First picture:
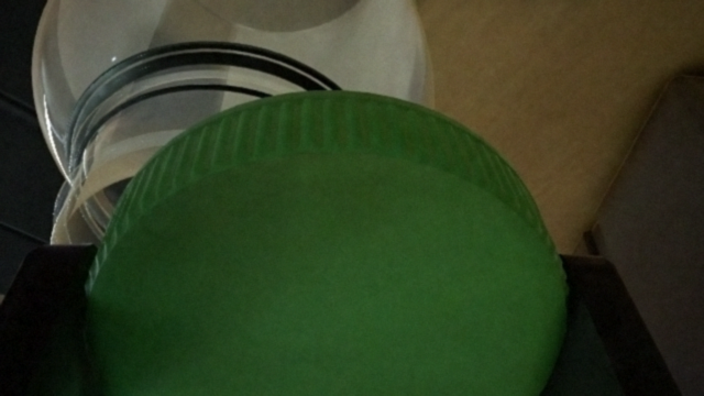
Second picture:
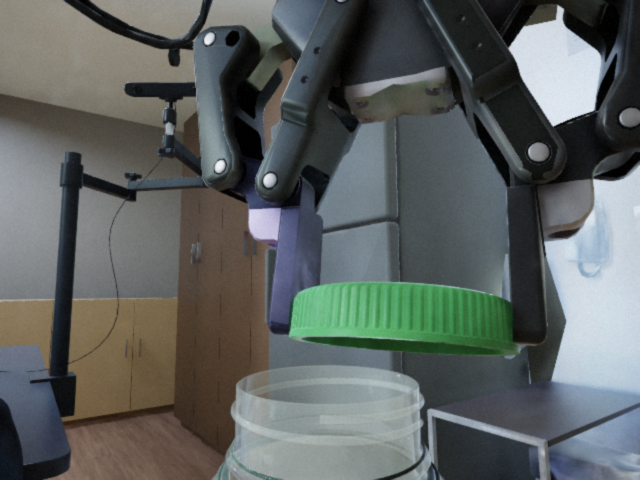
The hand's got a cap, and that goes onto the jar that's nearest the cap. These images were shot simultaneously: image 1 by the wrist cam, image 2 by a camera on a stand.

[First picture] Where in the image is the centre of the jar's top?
(213, 278)

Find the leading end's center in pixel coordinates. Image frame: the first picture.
(329, 292)

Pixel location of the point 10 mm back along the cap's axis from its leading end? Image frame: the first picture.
(330, 347)

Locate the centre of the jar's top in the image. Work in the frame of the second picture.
(327, 380)

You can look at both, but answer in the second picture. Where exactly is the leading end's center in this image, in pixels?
(398, 346)

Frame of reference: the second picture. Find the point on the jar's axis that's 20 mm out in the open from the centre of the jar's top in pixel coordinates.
(326, 304)

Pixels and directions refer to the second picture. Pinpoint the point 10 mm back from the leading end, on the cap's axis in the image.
(399, 309)

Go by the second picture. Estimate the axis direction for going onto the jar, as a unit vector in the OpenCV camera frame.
[0.00, 0.99, -0.12]

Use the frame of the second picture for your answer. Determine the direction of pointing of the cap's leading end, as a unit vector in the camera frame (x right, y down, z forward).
[-0.08, 0.96, -0.28]

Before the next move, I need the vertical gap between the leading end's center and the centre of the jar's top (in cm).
0.86 cm

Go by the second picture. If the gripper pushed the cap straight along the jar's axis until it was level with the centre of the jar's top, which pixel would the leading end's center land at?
(399, 379)

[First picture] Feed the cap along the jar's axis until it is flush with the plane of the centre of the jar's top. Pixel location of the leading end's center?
(328, 244)

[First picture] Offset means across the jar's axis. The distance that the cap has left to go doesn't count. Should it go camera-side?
No.

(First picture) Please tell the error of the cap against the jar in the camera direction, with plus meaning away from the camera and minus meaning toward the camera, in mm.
-9.8 mm

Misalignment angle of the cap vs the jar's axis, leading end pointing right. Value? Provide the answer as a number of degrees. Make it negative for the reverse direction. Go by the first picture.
0

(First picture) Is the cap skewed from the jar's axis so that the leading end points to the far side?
Yes

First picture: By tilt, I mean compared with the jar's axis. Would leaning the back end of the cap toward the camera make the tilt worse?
Yes
